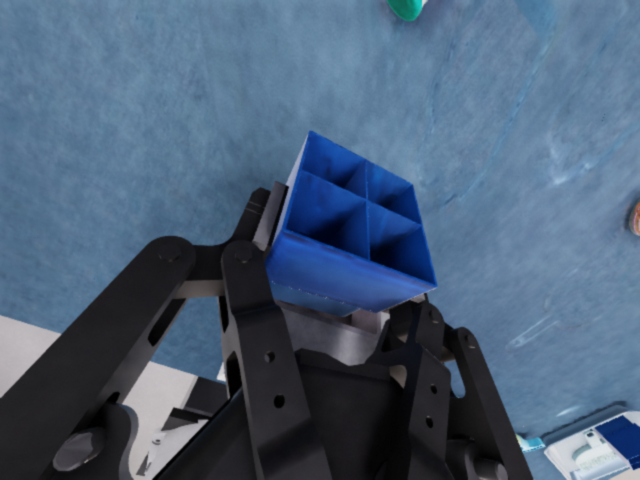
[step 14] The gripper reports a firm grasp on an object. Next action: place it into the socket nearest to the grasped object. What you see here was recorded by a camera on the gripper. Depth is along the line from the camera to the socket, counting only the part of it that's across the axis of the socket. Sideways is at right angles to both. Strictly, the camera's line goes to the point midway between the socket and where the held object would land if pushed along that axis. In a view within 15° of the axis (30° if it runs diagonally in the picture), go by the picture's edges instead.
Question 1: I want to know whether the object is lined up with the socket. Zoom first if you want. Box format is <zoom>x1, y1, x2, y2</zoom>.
<zoom>160, 110, 450, 400</zoom>
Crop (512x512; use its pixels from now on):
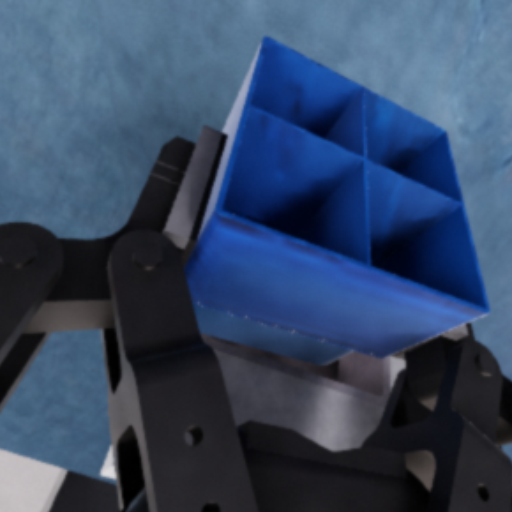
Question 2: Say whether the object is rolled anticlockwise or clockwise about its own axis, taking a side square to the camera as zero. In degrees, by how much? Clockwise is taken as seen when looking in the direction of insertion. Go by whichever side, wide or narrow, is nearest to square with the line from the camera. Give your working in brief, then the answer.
Across its leading end, its midline runs from (187, 239) to (339, 291)
Square to the camera, that would run from (207, 211) to (330, 323)
So it's rolled about 28° anticlockwise
So: anticlockwise, 28 degrees
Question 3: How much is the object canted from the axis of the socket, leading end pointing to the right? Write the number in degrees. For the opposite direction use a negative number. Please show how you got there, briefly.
Leading end at (268, 267)
50 mm back along its center line: (344, 182)
If it were straight, that would be at (341, 180)
The difference has a component of 2.9 px to the right
At about 3.8 px/mm, that's 2.9 / 3.8 = 0.8 mm
Its tail end leans asin(0.8 / 50) = 1° that way, so its leading end points to the left
So: -1
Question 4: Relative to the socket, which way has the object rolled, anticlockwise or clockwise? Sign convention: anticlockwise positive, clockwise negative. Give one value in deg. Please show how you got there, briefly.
Across its leading end, its midline runs from (187, 239) to (339, 291)
Matched to the socket, that would run from (189, 234) to (339, 296)
So it's rolled about 4° anticlockwise
So: 4
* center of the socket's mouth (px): (313, 285)
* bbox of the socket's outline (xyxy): [209, 192, 383, 397]
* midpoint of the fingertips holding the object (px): (316, 201)
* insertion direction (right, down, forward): [-0.41, 0.52, 0.74]
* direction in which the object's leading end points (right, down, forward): [-0.43, 0.52, 0.74]
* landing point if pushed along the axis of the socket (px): (264, 271)
